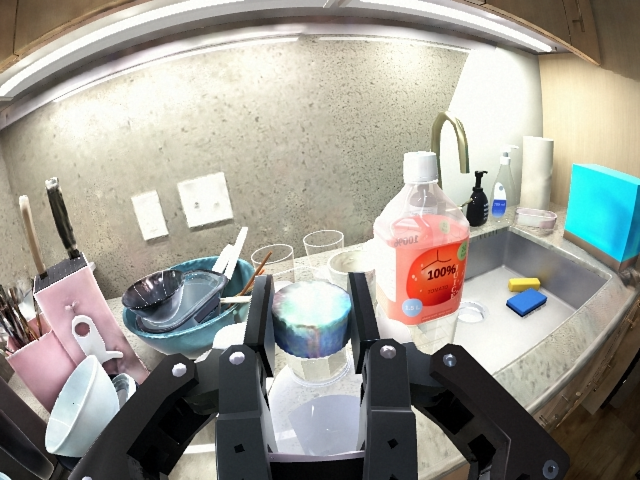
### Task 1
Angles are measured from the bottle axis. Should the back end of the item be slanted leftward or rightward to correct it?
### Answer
It should be slanted leftward.
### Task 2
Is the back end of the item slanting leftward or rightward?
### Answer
It slants rightward.
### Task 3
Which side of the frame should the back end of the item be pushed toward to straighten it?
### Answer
Left
